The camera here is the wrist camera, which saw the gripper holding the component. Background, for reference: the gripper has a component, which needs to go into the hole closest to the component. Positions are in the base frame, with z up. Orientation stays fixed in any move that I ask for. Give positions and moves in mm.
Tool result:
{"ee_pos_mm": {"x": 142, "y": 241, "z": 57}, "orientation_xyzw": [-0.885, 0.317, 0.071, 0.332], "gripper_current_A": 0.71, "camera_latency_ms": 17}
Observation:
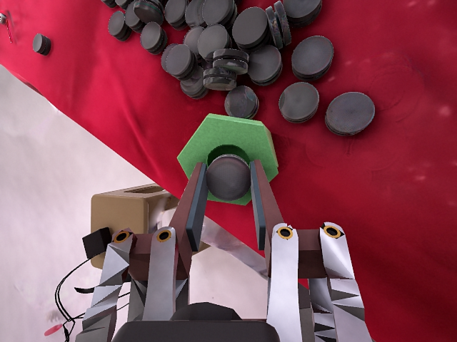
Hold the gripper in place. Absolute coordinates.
{"x": 142, "y": 241, "z": 57}
